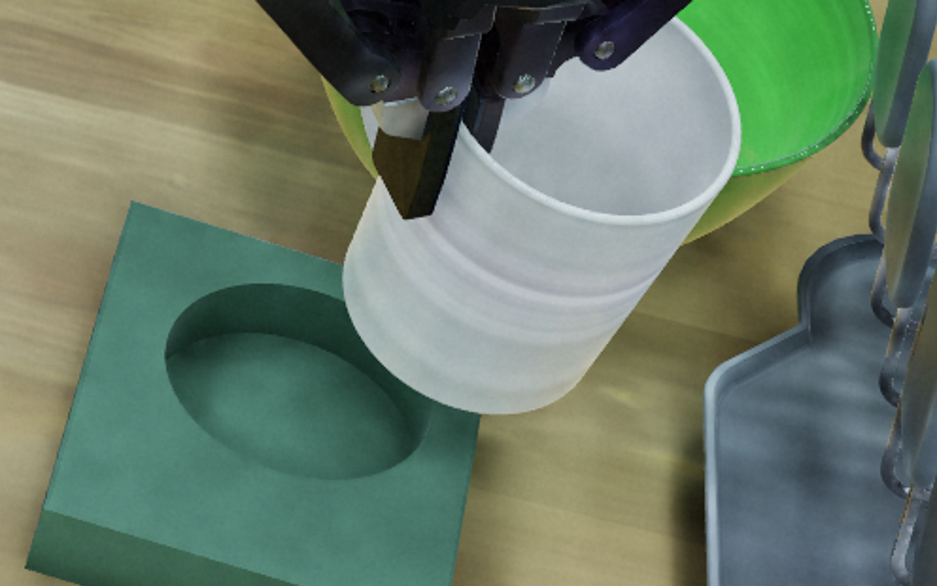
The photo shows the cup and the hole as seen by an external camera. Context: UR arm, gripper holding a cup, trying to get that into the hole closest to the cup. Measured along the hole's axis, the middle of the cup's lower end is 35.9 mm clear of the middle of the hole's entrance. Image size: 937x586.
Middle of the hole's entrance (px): [299, 379]
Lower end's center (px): [468, 307]
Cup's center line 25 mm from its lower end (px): [502, 245]
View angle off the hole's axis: 48°
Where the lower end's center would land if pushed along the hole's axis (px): [426, 411]

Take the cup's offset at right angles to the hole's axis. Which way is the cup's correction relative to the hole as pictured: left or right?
Left

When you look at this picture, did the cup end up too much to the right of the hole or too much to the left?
right

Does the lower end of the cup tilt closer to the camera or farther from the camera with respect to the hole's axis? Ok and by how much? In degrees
9° farther

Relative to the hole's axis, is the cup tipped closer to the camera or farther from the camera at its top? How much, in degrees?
9° closer

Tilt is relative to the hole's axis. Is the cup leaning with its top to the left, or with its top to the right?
Top to the right

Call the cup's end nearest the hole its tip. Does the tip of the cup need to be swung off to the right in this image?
Yes.
